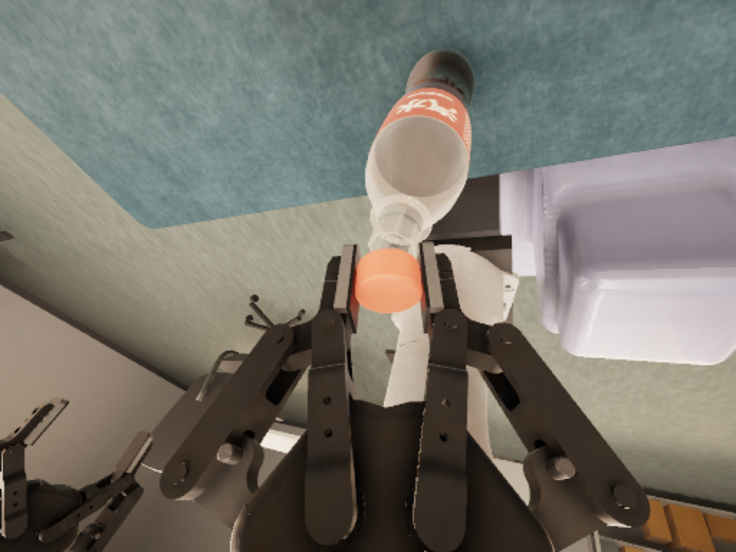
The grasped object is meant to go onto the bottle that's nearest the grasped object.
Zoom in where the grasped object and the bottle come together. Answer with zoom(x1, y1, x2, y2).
zoom(300, 190, 450, 340)
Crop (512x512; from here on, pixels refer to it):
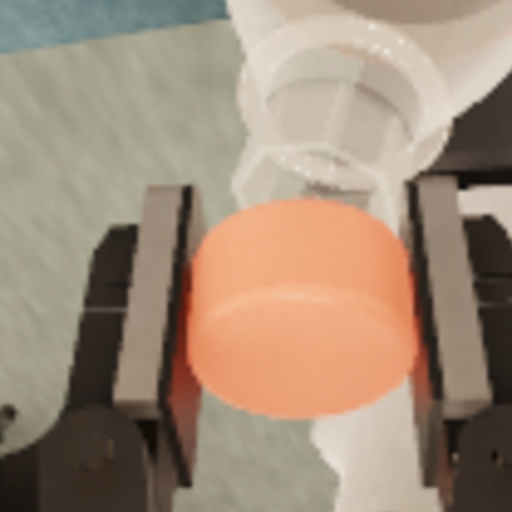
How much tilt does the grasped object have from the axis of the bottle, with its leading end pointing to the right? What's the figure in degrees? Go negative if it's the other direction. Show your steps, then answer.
Leading end at (300, 264)
10 mm back along its center line: (301, 323)
If it were straight, that would be at (283, 319)
The difference has a component of 18.3 px to the right
At about 7.62 px/mm, that's 18.3 / 7.62 = 2.4 mm
Its back end leans asin(2.4 / 10) = 14° that way, so its leading end points to the left
Answer: -14
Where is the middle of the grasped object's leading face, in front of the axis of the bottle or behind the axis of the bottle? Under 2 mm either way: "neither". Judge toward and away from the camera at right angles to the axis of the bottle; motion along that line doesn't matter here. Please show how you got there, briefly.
Leading end at (300, 264), bottle at (313, 204)
Gap along the axis ≈ 8.5 mm
Pushed straight on, it lands at (313, 222)
Its miss has a component of 16.9 px away from the viewer
Scale that way ≈ 4.89 px/mm
Offset = 16.9 / 4.89 = 3.5 mm
Answer: Behind
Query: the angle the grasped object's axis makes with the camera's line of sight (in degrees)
51
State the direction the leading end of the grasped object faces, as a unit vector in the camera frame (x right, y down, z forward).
[0.03, -0.79, 0.61]
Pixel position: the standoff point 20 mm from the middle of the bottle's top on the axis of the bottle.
(280, 310)
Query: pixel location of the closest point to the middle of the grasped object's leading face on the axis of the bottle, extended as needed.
(300, 247)
